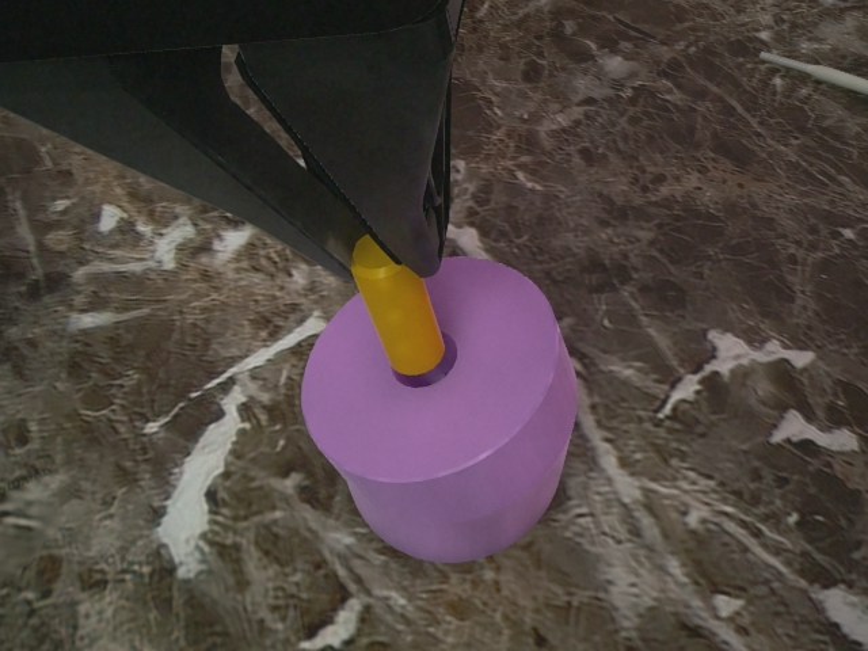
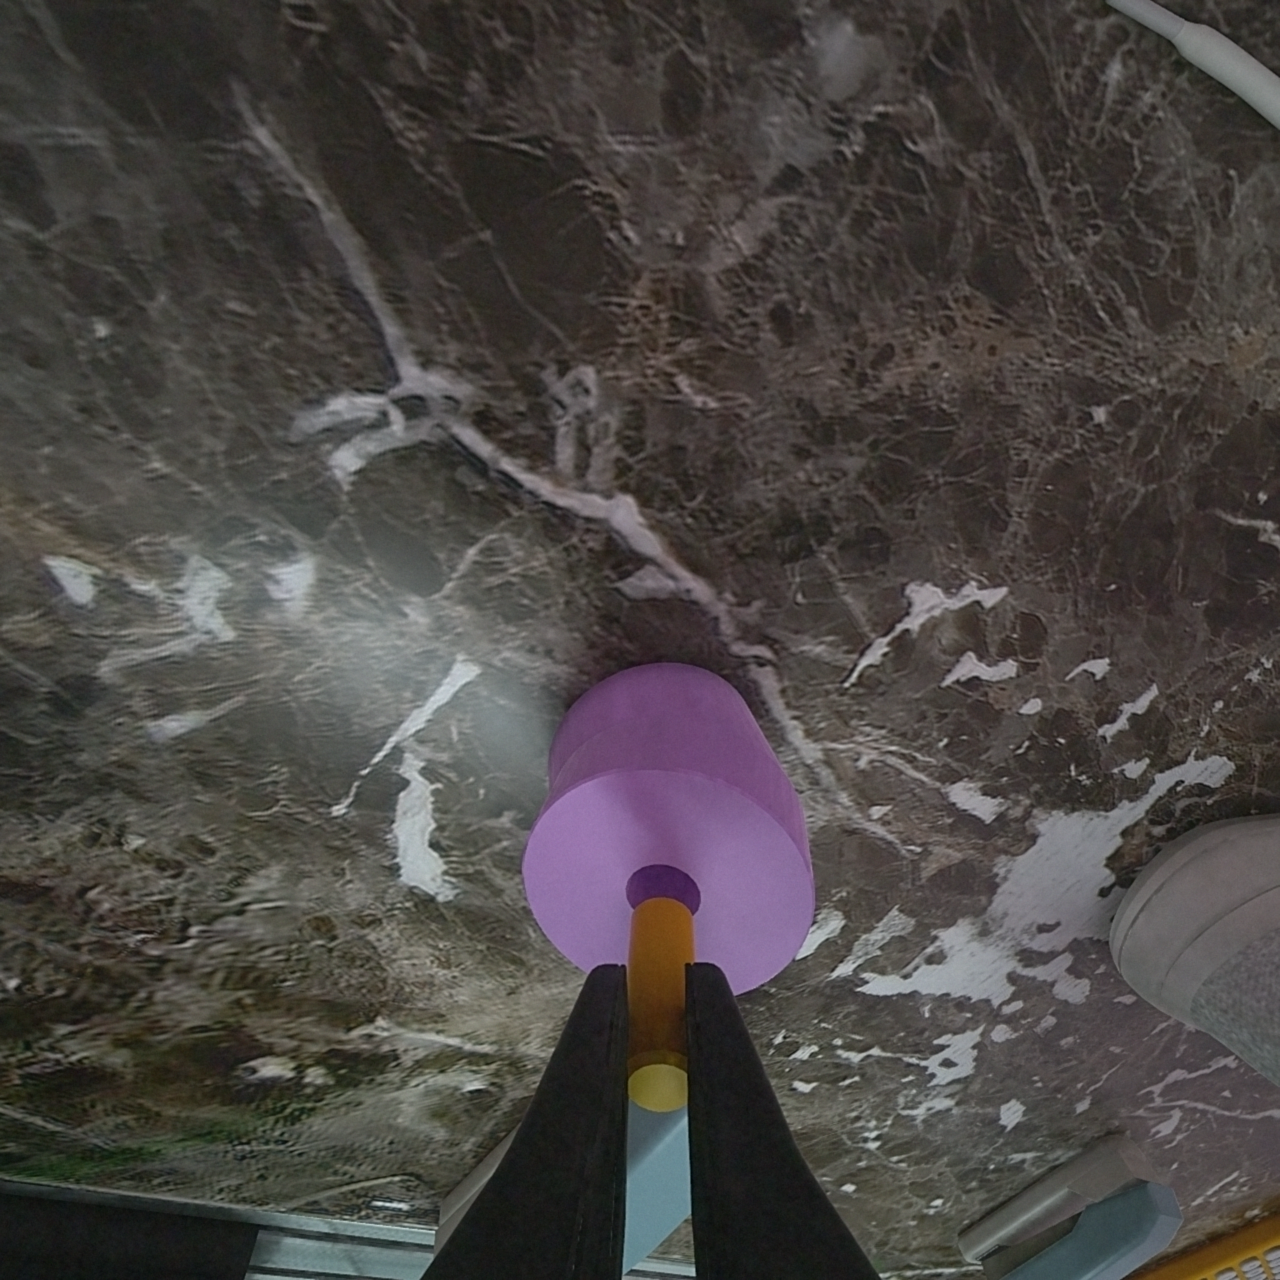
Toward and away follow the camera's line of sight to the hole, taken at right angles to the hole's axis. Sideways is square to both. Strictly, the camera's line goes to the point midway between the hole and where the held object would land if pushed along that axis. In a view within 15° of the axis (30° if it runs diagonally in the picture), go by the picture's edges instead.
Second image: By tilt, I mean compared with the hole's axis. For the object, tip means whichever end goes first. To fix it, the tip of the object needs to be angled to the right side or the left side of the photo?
It needs to be angled to the right side.

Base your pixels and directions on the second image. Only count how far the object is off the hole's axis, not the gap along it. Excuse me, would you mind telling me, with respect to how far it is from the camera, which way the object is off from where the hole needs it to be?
Too far from the camera

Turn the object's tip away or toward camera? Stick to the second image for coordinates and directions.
toward

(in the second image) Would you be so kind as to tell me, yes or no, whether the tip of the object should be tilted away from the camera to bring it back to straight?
No
